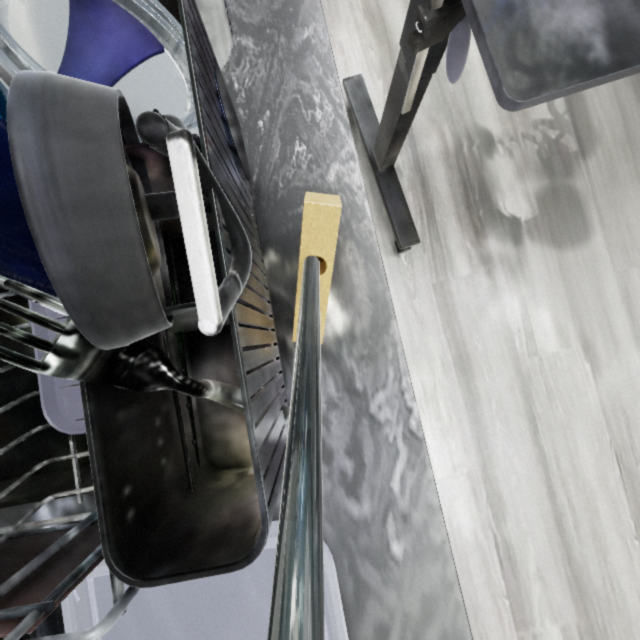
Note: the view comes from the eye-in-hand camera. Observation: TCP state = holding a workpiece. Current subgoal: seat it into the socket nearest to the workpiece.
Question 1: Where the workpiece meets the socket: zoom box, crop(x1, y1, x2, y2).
crop(280, 210, 380, 310)
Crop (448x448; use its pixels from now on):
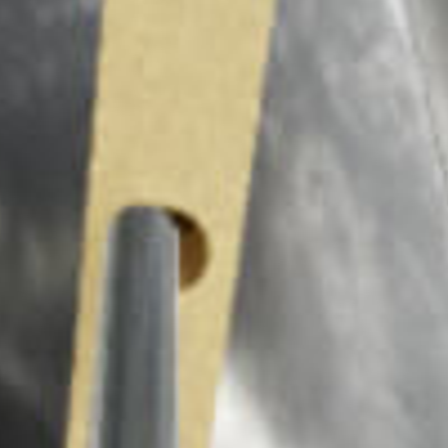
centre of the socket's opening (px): [162, 252]
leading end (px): [141, 237]
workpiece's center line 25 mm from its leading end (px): [138, 309]
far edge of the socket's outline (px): [159, 296]
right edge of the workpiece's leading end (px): [176, 239]
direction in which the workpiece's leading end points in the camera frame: [-0.01, -0.53, 0.85]
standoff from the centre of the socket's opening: 3 mm
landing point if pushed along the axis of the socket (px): [142, 229]
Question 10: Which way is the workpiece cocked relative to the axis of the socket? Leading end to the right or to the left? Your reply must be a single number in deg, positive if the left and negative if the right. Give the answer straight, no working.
1
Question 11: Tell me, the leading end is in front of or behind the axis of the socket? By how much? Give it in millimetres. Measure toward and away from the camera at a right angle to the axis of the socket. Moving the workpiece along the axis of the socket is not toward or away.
3 mm in front
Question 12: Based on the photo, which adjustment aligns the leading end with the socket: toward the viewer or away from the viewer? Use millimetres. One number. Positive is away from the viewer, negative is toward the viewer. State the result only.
3
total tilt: 1°
